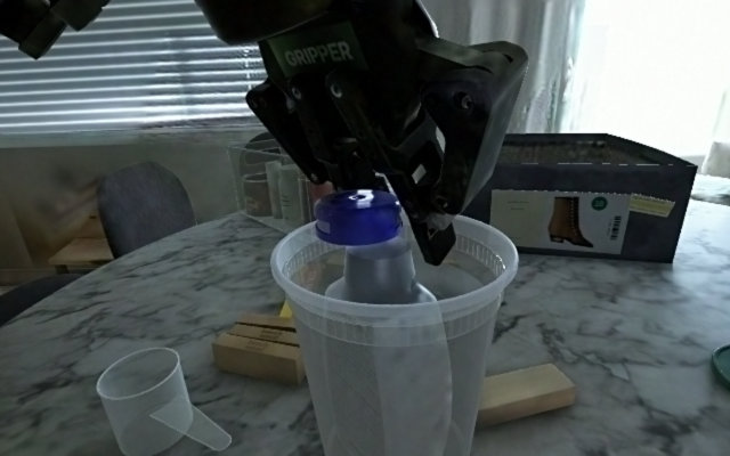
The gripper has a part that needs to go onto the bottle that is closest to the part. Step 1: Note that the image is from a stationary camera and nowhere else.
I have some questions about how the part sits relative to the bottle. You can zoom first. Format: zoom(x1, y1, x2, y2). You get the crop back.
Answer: zoom(240, 120, 420, 300)
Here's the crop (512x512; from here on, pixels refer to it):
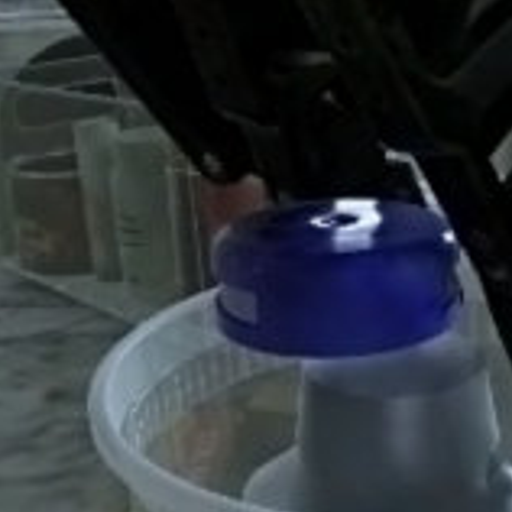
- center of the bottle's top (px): (393, 358)
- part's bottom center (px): (338, 313)
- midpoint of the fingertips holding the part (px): (497, 356)
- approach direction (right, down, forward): [0.04, 0.94, 0.35]
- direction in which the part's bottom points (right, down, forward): [0.04, 0.94, 0.33]
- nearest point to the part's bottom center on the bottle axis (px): (392, 314)
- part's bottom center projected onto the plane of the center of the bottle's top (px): (340, 356)
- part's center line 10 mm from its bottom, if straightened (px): (335, 255)
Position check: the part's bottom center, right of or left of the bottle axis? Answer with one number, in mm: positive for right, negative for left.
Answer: -8.8
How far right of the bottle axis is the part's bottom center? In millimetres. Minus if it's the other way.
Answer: -8.8
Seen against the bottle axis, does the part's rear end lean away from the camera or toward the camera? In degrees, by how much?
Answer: 1 deg away
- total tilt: 1 deg
